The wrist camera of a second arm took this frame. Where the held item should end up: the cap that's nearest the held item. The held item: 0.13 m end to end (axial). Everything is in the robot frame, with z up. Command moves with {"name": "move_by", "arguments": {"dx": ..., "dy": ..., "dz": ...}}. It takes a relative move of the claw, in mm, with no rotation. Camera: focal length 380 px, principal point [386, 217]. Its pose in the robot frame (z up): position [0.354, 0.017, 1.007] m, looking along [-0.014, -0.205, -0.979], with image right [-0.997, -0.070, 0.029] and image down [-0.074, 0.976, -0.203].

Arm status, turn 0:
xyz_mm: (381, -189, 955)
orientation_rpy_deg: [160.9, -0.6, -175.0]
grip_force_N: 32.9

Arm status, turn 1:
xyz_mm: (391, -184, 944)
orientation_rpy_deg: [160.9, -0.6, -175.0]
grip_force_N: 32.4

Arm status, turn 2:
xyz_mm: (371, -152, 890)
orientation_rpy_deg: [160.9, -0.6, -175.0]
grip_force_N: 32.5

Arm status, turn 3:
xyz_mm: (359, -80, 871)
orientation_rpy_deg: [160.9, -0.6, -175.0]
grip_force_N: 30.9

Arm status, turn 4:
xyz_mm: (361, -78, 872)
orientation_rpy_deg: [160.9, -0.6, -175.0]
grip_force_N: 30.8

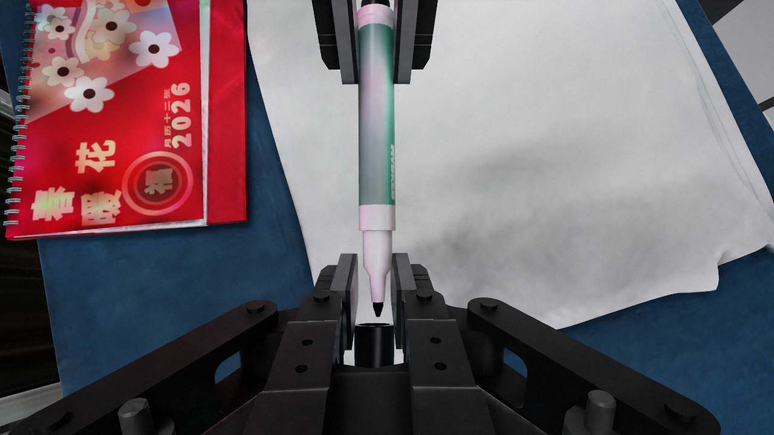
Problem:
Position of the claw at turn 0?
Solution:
(381, -189, 955)
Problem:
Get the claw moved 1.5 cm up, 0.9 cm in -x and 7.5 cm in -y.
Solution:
{"name": "move_by", "arguments": {"dx": -9, "dy": -75, "dz": 15}}
